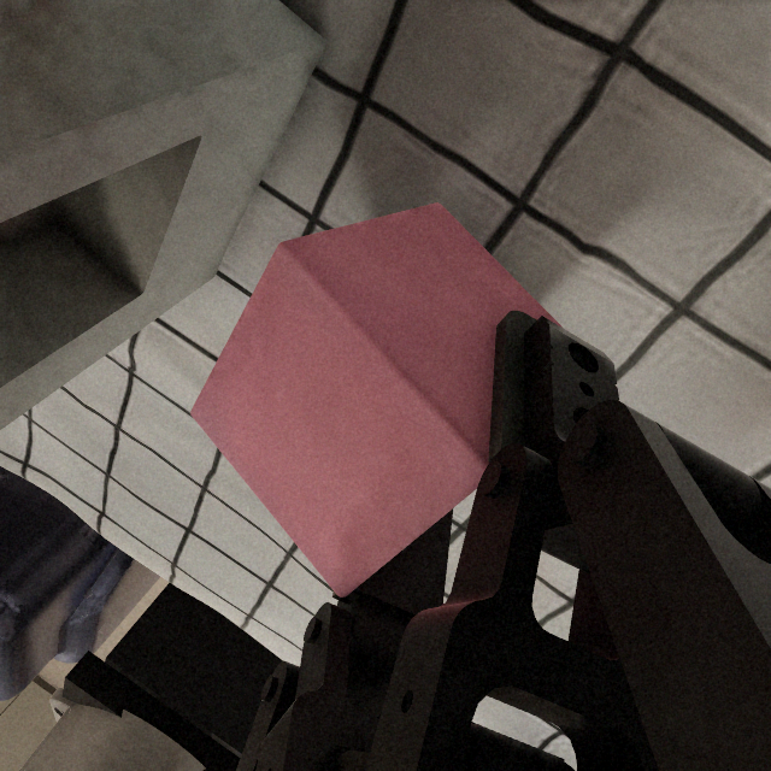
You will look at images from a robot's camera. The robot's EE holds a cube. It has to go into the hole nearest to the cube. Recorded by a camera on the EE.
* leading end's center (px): (314,303)
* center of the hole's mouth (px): (88,268)
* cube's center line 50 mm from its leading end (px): (472,483)
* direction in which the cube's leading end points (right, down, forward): [-0.65, -0.74, 0.17]
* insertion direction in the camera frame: [-0.77, -0.64, -0.05]
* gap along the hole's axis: 40.7 mm
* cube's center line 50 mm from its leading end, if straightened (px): (493,452)
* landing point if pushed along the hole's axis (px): (164,179)

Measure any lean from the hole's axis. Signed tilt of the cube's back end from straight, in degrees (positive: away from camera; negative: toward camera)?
-12°

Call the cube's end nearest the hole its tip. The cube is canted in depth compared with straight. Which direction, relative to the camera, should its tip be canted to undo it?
Toward the camera

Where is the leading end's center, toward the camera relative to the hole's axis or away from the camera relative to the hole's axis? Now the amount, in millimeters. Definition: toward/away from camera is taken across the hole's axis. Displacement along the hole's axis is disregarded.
toward, 0.6 mm

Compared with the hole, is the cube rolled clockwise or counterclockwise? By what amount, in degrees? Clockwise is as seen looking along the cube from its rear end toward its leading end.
clockwise, 2 degrees

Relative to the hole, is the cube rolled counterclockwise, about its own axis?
no

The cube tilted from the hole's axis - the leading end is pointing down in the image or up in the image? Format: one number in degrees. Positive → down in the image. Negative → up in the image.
-10
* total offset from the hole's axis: 24.5 mm
